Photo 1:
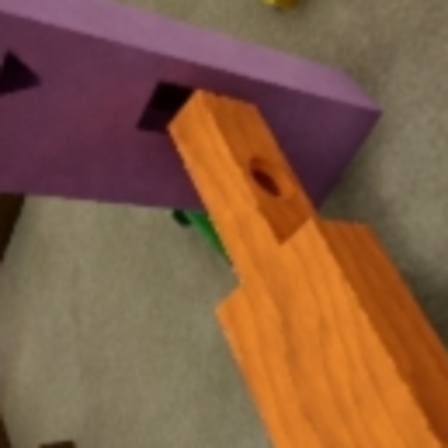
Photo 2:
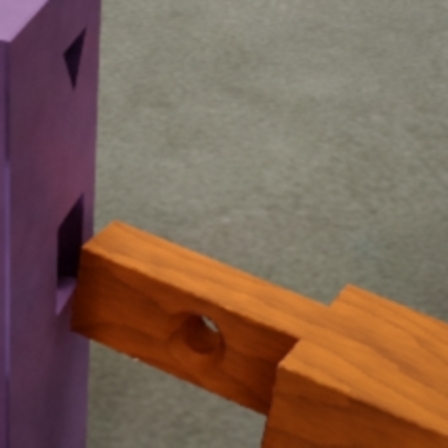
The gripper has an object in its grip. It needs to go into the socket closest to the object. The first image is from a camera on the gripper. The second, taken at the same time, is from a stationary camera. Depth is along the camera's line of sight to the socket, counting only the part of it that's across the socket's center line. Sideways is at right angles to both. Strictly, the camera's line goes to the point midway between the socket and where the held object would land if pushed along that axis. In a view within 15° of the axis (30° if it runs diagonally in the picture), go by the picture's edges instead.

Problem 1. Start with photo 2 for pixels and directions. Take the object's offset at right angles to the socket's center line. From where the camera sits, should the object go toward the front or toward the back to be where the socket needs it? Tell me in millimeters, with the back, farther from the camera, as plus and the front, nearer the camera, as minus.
-5.2 mm
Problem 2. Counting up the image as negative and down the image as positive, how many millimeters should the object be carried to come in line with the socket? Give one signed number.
-2.7 mm
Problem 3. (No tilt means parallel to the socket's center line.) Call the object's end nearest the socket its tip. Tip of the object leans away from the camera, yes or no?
Yes
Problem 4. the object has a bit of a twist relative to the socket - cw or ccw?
cw
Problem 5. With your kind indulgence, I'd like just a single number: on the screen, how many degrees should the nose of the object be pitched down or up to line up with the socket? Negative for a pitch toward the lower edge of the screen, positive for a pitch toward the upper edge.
-10°
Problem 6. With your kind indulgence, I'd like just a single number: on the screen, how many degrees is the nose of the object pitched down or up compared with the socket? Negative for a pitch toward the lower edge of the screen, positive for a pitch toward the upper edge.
+10°
